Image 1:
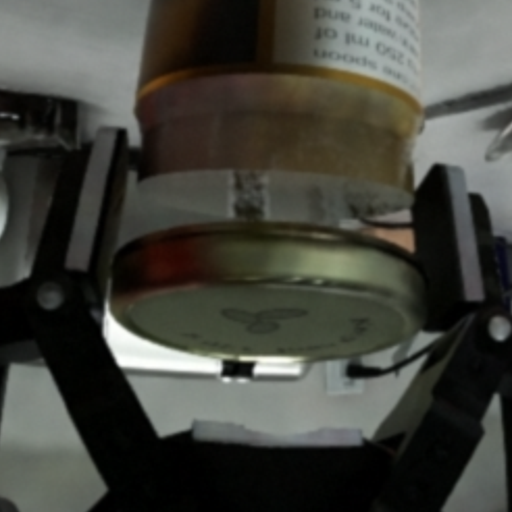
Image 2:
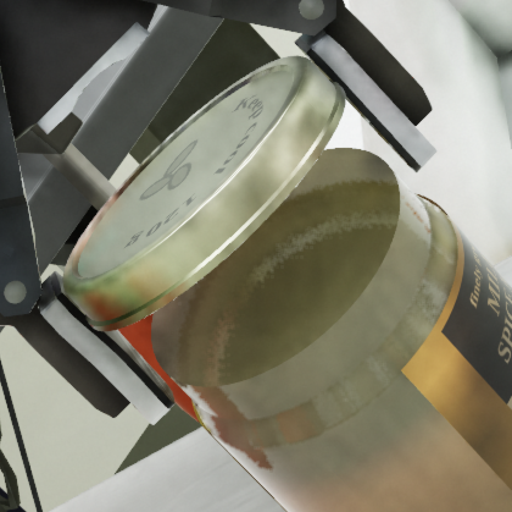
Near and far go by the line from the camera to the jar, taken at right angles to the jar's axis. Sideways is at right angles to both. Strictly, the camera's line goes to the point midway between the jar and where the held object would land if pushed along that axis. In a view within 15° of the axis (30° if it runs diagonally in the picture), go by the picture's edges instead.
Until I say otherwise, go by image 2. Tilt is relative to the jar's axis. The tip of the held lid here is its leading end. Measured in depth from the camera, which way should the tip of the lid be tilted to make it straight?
Away from the camera

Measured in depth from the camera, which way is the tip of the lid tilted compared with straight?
Toward the camera

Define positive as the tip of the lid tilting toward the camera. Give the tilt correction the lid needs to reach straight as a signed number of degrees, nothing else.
-17
